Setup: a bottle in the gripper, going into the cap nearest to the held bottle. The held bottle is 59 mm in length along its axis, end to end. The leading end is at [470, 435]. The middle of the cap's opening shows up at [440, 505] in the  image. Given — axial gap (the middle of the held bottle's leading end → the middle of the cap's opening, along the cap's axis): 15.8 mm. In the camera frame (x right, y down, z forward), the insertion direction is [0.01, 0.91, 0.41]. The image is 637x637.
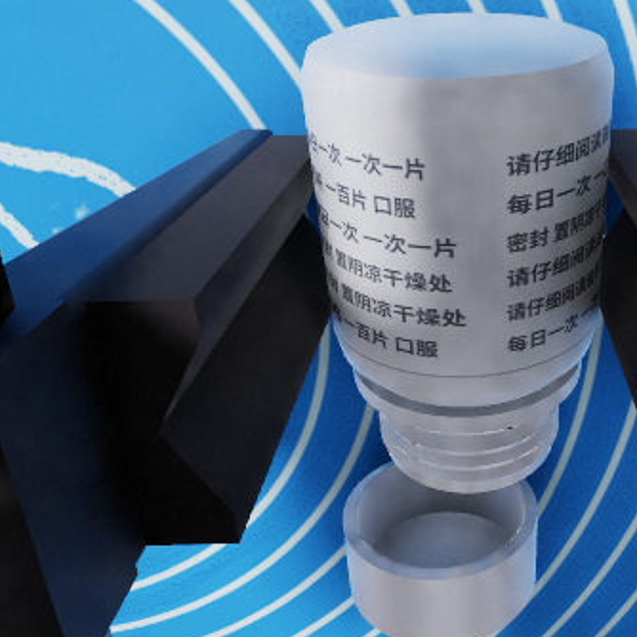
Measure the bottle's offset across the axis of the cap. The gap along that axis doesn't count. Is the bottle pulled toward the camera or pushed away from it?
pulled
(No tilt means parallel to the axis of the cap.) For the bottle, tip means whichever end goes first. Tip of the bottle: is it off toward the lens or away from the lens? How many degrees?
Away from the lens, 5°
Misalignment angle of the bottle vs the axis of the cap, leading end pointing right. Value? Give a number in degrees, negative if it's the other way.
0
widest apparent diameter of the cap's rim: 169 px
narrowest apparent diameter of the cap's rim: 112 px
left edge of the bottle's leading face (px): [387, 440]
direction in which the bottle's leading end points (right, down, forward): [0.02, 0.87, 0.49]
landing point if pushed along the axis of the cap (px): [472, 517]
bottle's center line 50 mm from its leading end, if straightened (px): [460, 101]
